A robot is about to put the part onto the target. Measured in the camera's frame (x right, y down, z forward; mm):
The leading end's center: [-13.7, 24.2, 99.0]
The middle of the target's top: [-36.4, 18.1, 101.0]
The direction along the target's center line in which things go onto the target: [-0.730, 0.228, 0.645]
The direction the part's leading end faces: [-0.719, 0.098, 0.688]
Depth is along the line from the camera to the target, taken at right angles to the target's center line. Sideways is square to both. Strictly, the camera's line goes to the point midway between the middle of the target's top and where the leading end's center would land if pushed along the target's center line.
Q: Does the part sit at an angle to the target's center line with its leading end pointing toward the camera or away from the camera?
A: away
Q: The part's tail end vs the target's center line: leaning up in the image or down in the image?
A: down
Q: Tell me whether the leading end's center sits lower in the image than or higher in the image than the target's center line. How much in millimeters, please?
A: lower, 9.9 mm
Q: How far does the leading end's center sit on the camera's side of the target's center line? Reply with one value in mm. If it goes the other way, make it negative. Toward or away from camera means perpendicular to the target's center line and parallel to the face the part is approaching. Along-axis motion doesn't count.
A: -13.7
